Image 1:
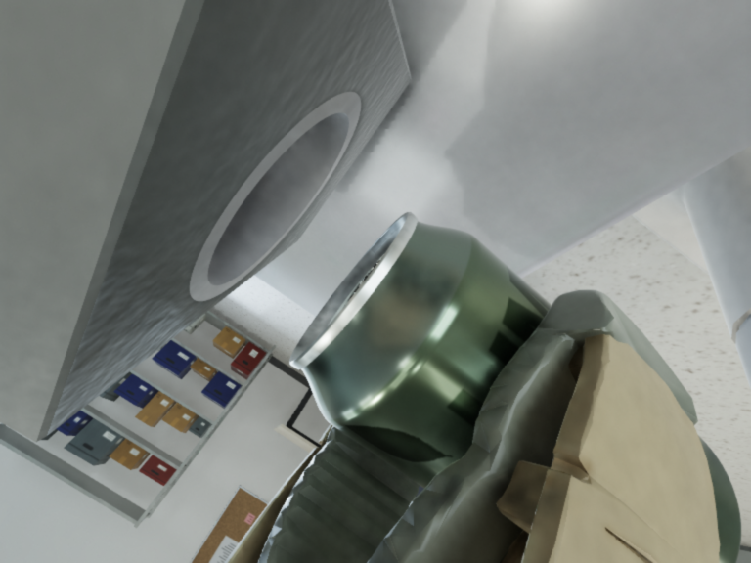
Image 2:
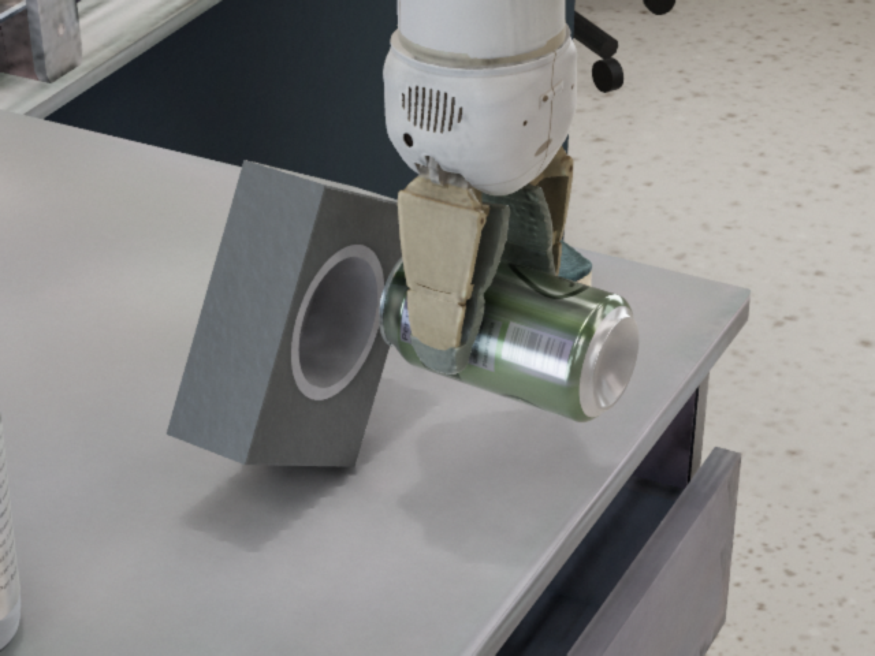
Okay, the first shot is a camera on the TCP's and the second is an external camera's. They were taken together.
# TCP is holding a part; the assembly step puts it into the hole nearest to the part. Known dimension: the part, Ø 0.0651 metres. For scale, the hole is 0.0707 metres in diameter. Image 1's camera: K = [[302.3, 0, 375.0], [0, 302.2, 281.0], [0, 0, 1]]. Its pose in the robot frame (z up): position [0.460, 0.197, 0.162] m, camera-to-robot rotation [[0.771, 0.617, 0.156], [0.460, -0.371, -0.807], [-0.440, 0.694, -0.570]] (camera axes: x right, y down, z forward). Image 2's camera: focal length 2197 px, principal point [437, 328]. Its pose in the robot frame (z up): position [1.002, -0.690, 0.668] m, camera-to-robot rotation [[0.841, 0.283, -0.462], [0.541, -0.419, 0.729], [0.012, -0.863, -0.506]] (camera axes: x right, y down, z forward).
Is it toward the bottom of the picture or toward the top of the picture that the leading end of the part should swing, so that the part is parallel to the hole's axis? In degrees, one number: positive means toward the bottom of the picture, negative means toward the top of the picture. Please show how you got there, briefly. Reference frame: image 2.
Leading end at [407, 296]
50 mm back along its center line: [491, 323]
If it were straight, that would be at [490, 324]
The difference has a component of 0.5 px toward the top of the picture
At about 2.0 px/mm, that's 0.5 / 2.0 = 0.2 mm
Its back end leans asin(0.2 / 50) = 0° that way
So: 0
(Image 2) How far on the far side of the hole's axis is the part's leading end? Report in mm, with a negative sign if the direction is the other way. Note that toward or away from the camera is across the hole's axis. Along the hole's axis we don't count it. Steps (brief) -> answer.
Image 2: leading end at [407, 296], hole at [339, 322]
Image 1: leading end at [348, 283], hole at [285, 205]
Let g be the gap along the axis, d the offset away from image 2's camera, and s the offset downward in image 2
s ≈ -23.8 mm
In image 2 it looks 28.4 mm out along the axis: 0.87 g + 0.5 d + 0.01 s = 28.4
In image 1 it looks 6.3 mm across the axis (down is positive): -0.94 d - 0.33 s = 6.3
Solving: g = 32.0 mm, d = 1.7 mm
So: 1.7
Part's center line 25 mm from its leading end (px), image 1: [413, 335]
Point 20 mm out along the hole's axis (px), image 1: [330, 241]
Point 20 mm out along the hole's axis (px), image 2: [371, 333]
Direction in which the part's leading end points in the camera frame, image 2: [-0.84, -0.28, 0.46]
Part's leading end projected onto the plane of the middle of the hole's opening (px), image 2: [355, 279]
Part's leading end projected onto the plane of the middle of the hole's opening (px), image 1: [255, 211]
